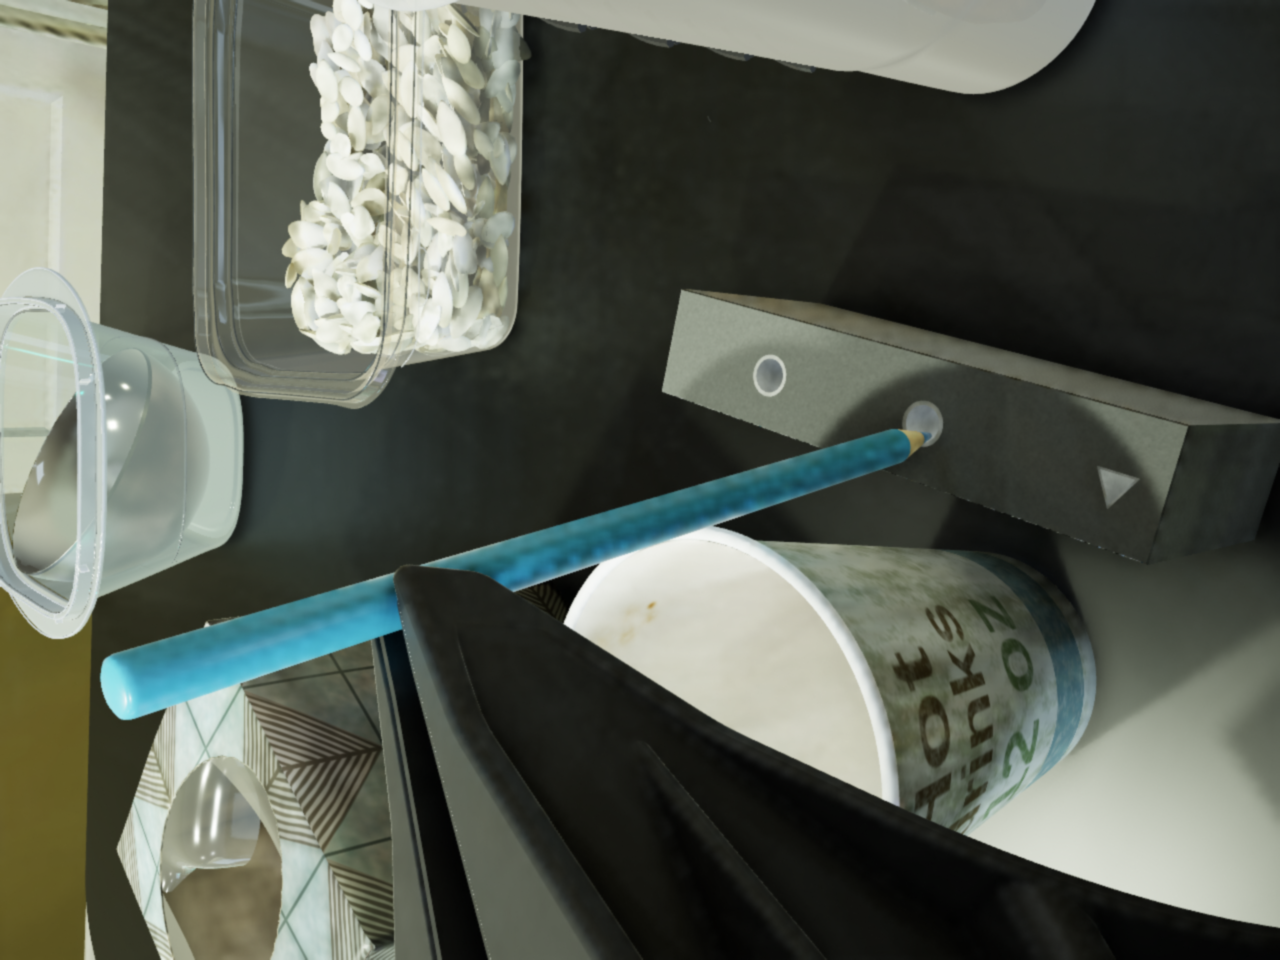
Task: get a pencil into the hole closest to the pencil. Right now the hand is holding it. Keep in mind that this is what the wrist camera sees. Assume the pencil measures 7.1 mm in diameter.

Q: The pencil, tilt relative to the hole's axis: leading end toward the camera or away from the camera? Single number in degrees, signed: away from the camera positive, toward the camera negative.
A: 3

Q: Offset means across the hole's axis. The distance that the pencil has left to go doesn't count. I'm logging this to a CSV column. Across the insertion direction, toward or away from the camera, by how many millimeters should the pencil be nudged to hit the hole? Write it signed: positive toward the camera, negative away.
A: -3.2

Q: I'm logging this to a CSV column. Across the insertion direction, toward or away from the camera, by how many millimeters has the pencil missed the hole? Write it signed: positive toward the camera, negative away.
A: 3.2

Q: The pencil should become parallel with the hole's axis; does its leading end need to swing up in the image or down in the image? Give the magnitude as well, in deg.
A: down, 8°

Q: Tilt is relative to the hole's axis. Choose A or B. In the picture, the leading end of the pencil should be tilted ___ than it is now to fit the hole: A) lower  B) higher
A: A

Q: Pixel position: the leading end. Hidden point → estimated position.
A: (929, 435)

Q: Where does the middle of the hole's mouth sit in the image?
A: (922, 423)

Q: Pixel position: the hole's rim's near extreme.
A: (939, 423)

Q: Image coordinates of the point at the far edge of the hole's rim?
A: (905, 424)

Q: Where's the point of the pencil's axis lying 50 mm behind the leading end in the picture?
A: (795, 476)

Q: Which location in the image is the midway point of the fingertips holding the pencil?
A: (430, 594)

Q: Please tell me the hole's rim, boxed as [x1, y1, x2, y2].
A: [906, 405, 939, 442]

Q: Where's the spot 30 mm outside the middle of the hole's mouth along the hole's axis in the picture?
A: (840, 425)

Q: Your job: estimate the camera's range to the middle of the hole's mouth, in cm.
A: 26.0 cm

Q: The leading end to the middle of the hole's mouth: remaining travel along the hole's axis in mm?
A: 2.4 mm

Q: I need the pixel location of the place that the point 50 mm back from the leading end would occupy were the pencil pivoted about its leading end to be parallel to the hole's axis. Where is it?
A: (783, 439)

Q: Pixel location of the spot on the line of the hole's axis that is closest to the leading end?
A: (916, 423)

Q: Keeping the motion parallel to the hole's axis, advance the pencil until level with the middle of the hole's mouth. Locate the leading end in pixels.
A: (935, 435)
